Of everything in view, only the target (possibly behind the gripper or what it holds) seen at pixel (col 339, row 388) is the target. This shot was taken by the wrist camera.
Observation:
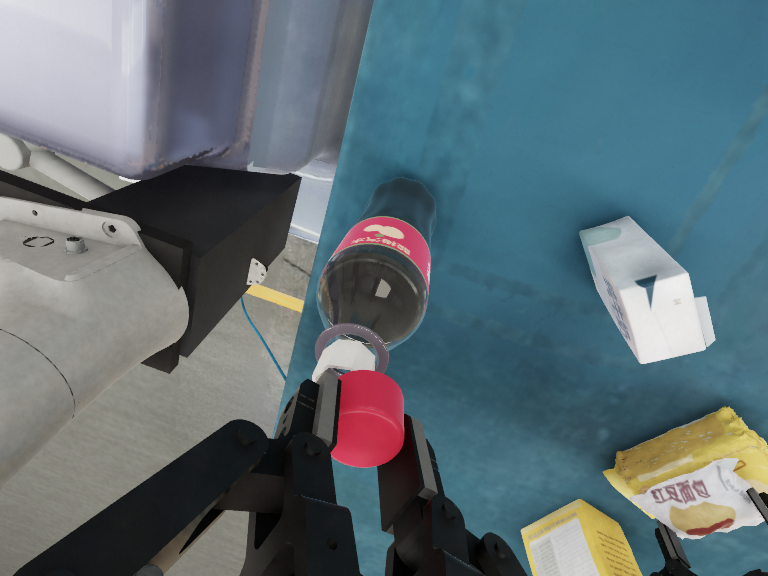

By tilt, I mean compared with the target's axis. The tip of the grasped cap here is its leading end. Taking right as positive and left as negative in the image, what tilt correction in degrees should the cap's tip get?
7°
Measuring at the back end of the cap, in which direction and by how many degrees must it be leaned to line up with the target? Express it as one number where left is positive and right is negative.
+7°
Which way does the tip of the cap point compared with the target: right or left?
Left
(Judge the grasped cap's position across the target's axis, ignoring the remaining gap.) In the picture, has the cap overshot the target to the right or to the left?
It has overshot to the right.
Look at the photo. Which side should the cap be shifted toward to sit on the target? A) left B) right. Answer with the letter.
A
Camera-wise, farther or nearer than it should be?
Nearer
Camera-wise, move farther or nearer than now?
Farther
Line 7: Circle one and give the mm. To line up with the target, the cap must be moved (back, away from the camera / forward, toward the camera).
Back, away from the camera, 3.5 mm
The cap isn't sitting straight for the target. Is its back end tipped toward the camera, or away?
Toward
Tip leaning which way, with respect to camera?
Away from the camera.
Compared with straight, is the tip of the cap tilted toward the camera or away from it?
The tip is tilted 2° away from the camera.
